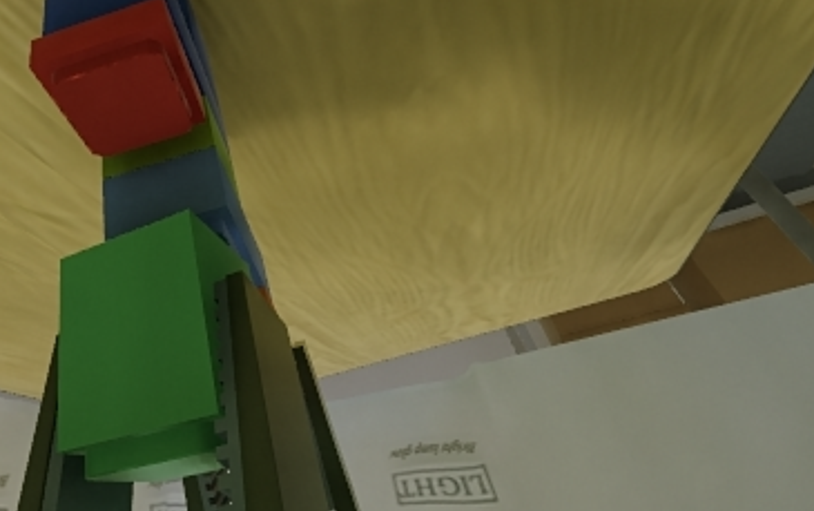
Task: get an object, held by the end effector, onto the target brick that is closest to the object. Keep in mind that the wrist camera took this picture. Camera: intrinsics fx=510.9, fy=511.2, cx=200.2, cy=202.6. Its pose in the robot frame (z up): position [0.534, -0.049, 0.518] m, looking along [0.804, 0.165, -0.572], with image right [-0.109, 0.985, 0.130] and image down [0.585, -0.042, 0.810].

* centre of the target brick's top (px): (125, 110)
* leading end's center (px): (160, 261)
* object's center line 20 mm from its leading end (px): (168, 346)
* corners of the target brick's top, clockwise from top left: (43, 86), (161, 48), (197, 131), (97, 161)
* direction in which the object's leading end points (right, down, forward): [-0.13, -0.83, 0.54]
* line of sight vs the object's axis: 63.0°
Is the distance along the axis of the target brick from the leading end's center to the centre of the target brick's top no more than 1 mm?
no
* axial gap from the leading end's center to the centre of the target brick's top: 29.9 mm
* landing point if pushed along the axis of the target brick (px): (150, 162)
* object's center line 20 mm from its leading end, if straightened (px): (168, 345)
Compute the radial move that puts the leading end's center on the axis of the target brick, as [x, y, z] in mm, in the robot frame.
[-19.1, -6.4, 0.0]
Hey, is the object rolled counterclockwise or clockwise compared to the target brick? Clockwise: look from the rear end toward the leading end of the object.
counterclockwise
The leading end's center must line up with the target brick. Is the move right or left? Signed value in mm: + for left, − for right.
5.0
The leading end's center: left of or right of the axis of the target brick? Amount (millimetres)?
5.0 mm right
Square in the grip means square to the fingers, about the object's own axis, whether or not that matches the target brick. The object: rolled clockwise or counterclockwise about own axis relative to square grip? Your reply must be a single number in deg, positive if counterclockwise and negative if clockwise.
-0.5
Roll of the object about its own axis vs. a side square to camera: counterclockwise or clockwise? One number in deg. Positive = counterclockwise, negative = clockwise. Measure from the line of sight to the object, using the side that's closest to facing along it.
27.8
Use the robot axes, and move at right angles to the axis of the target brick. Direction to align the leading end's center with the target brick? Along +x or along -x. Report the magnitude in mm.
19.1 mm -x
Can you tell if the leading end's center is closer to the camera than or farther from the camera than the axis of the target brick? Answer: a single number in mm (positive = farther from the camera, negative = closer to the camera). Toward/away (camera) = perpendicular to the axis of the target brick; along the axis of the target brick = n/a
19.5
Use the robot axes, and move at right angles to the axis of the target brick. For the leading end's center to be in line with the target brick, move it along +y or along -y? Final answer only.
-y
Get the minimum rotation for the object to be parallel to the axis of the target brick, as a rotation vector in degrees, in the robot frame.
[0, -2, 0]
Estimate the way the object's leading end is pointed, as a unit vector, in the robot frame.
[-0.03, -0.01, -1.00]
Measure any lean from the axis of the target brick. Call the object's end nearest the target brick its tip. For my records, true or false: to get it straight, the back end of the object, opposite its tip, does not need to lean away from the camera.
True
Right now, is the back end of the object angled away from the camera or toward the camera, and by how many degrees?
Away from the camera, 2.0 degrees
